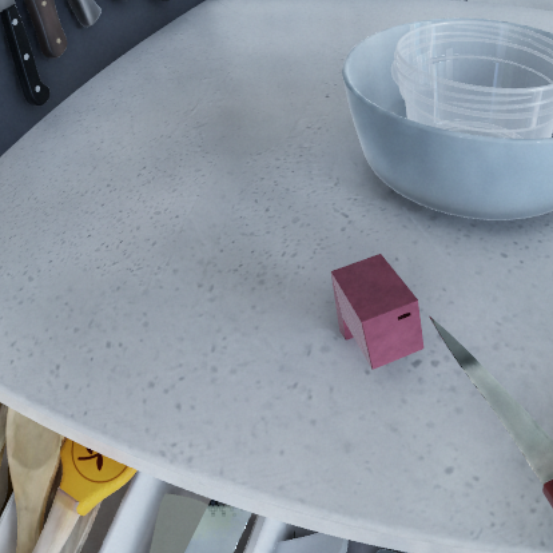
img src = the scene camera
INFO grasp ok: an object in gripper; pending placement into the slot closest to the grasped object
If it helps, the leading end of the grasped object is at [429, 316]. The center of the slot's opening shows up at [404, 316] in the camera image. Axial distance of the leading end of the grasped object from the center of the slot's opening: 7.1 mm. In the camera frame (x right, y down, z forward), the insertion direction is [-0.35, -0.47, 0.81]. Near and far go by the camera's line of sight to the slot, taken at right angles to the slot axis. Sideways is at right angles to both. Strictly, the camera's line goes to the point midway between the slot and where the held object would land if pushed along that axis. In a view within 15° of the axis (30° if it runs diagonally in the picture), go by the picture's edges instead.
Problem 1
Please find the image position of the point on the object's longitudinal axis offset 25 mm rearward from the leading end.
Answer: [463, 356]

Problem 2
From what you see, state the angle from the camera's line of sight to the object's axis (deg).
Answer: 42

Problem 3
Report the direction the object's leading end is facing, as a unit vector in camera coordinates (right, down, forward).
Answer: [-0.32, -0.41, 0.85]

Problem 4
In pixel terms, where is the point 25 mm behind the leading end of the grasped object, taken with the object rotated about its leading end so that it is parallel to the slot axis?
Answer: [464, 360]

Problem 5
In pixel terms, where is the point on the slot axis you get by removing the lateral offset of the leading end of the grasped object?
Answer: [412, 327]

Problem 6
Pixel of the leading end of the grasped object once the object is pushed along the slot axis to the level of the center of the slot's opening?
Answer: [420, 305]

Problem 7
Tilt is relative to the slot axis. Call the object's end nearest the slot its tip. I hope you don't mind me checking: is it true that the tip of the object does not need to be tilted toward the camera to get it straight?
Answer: No

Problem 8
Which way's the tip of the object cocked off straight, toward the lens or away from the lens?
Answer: Away

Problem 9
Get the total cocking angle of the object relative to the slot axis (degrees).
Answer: 5
